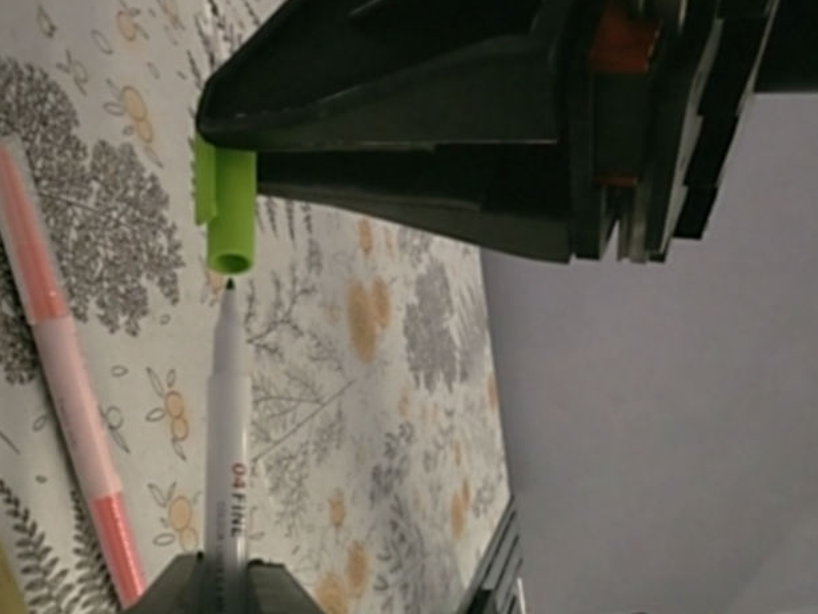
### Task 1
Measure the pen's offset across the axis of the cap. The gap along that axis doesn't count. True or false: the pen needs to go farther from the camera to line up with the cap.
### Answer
True
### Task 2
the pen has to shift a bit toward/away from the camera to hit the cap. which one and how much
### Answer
away, 1.8 mm
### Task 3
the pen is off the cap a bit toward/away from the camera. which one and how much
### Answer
toward, 1.8 mm
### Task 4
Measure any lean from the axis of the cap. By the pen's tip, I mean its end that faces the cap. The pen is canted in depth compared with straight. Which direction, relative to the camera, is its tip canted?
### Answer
Toward the camera
